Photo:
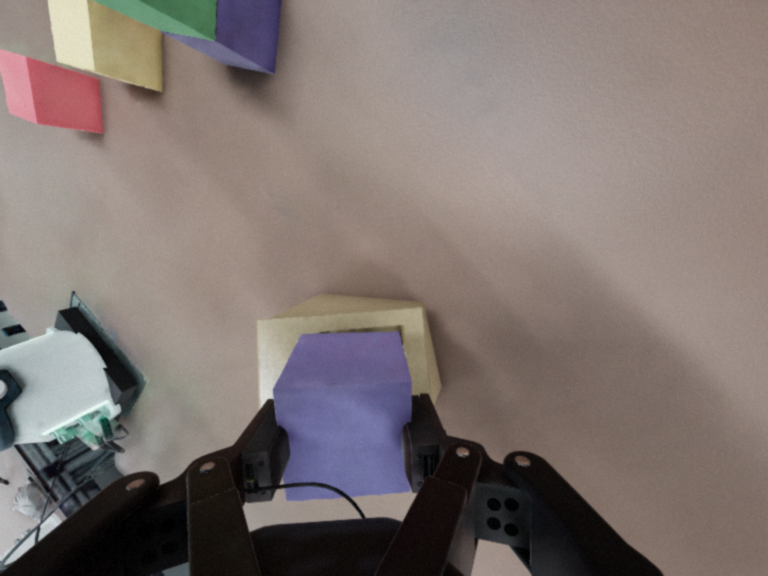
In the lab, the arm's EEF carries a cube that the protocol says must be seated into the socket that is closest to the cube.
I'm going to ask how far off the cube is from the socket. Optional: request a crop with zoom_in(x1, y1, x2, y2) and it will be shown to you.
zoom_in(270, 290, 460, 480)
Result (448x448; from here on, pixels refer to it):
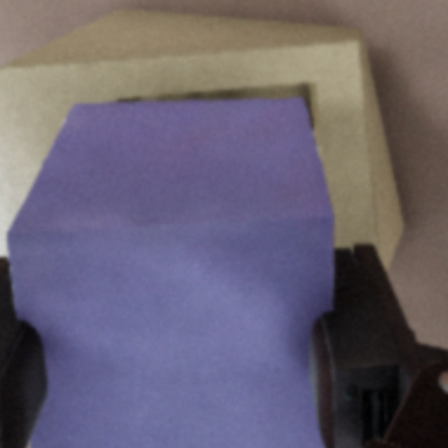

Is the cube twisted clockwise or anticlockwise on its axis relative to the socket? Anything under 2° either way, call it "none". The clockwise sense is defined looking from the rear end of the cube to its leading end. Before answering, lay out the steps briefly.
Across its leading end, its midline runs from [80, 201] to [303, 194]
Matched to the socket, that would run from [80, 206] to [303, 189]
So it's rolled about 3° clockwise
Final answer: clockwise

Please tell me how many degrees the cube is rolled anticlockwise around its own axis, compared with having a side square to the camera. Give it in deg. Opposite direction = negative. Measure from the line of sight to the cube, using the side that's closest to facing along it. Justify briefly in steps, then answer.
Across its leading end, its midline runs from [80, 201] to [303, 194]
Square to the camera, that would run from [80, 190] to [302, 204]
So it's rolled about 6° anticlockwise
Final answer: 6

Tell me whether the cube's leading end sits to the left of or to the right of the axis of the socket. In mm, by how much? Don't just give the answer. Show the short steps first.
Leading end at [192, 197], socket at [221, 192]
Gap along the axis ≈ 26.4 mm
Pushed straight in, it lands at [194, 185]
Its miss has a component of 27.2 px to the left
Scale that way ≈ 3.28 px/mm
Offset = 27.2 / 3.28 = 8.3 mm
Final answer: left, 8.3 mm

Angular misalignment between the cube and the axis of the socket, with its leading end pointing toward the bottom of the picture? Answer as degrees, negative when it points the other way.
-23

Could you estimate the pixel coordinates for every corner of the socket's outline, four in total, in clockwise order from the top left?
[110, 98], [316, 81], [334, 287], [120, 310]

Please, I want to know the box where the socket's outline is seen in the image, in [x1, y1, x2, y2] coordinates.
[110, 81, 334, 310]

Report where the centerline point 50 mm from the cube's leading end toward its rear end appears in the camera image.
[181, 329]

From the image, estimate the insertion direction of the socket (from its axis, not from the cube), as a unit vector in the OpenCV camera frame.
[-0.09, 0.14, 0.99]

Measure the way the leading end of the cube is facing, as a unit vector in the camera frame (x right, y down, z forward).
[-0.06, -0.25, 0.97]

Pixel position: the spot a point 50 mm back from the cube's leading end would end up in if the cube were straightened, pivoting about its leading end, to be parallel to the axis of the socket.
[187, 232]
